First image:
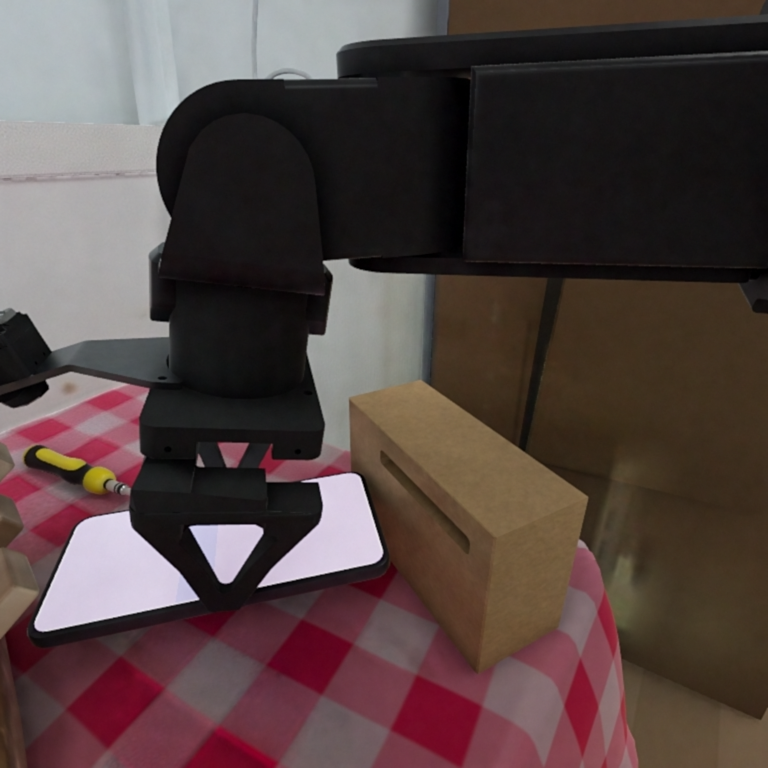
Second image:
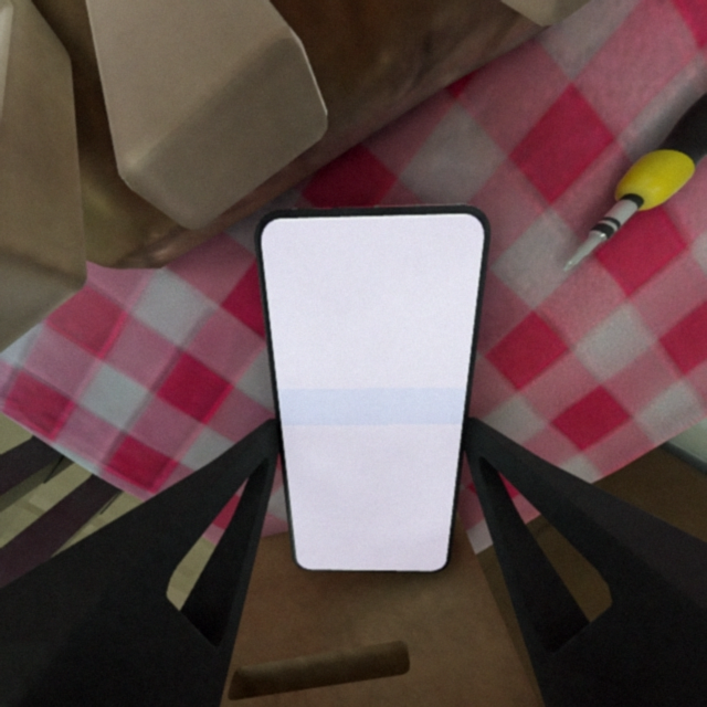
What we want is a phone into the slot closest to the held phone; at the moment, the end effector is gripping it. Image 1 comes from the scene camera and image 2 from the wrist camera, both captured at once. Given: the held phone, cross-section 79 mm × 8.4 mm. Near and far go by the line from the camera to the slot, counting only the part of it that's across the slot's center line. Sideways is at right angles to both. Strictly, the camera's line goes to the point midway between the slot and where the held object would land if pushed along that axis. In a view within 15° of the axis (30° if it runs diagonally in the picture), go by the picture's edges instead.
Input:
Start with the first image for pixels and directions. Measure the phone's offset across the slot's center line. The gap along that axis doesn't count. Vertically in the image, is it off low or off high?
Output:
Low
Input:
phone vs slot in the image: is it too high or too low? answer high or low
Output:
low
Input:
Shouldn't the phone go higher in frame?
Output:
Yes
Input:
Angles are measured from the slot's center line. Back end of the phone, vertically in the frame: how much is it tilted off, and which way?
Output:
9°, up
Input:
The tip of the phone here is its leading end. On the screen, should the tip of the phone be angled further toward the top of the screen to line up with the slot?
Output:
Yes
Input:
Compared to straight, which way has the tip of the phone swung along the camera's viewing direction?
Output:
Toward the camera
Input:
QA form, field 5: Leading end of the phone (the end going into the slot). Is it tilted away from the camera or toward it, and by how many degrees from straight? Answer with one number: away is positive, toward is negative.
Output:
-13°
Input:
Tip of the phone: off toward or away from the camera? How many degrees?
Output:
Toward, 13°
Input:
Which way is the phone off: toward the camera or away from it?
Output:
Away from the camera, 41 mm.
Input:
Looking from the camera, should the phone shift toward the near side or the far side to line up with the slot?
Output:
Near side
